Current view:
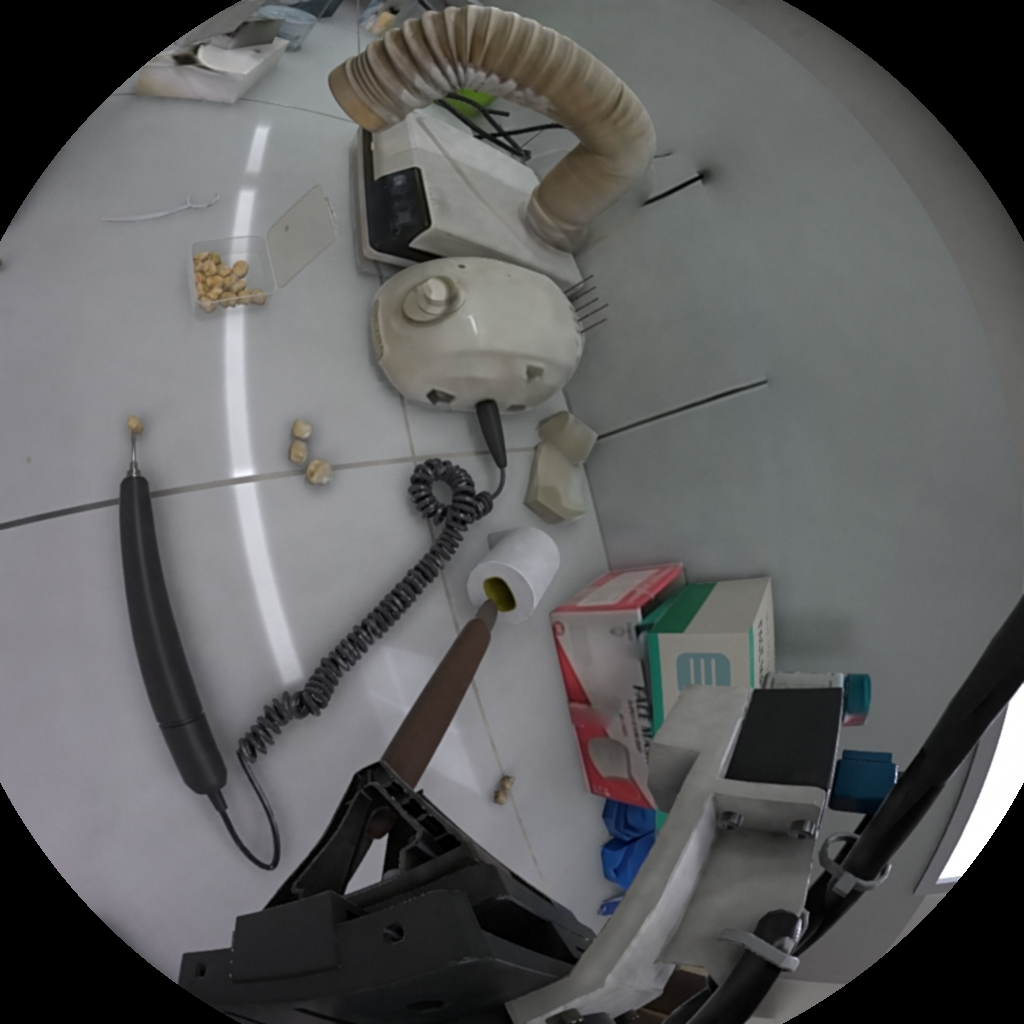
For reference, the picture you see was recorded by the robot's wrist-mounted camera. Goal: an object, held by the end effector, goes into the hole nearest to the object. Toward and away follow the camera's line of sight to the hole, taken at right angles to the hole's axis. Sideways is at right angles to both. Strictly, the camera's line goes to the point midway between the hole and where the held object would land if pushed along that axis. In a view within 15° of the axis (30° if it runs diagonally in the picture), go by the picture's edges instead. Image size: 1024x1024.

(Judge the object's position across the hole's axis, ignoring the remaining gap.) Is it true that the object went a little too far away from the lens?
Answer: Yes
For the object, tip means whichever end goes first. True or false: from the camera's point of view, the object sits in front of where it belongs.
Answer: False
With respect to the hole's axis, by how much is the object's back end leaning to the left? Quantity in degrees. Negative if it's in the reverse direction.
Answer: -5
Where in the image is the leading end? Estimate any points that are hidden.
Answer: [494, 603]
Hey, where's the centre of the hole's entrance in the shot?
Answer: [499, 594]
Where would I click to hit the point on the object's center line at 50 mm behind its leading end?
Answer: [463, 659]
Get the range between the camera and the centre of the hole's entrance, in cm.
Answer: 23.7 cm
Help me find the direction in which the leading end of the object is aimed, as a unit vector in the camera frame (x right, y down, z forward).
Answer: [0.27, -0.37, 0.89]
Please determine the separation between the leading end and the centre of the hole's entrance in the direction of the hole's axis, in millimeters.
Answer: 2.3 mm
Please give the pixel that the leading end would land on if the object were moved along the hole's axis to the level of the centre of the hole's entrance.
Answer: [495, 601]
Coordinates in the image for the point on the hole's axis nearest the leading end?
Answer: [498, 596]
